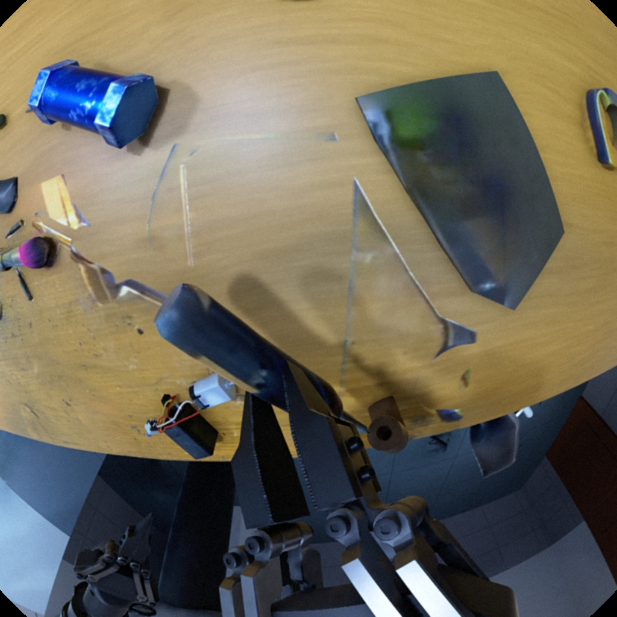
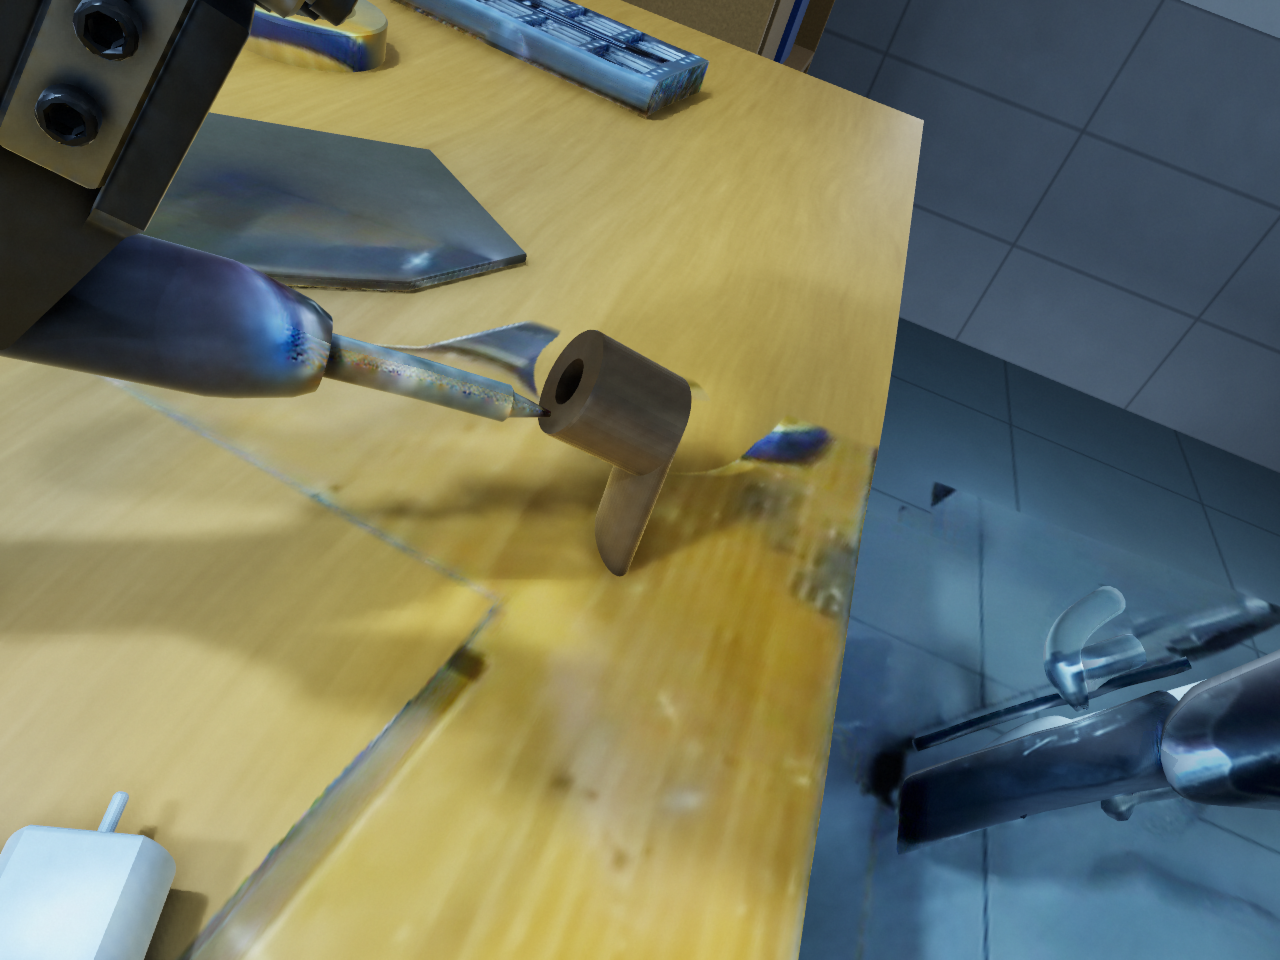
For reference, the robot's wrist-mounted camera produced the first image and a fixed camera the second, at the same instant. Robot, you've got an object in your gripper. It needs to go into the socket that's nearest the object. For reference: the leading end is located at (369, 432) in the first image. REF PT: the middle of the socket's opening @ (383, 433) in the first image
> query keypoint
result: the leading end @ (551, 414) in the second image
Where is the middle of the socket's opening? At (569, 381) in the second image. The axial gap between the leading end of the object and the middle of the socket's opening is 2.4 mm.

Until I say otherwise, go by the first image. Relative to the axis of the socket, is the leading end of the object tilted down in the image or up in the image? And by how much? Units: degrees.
7° down
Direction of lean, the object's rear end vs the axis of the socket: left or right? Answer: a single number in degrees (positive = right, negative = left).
-9
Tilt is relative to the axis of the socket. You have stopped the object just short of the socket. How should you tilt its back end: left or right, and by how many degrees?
Right, 9°
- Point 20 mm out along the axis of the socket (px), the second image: (475, 333)
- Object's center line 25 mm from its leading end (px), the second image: (416, 383)
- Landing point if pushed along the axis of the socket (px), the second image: (562, 419)
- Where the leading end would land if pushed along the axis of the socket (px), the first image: (370, 433)
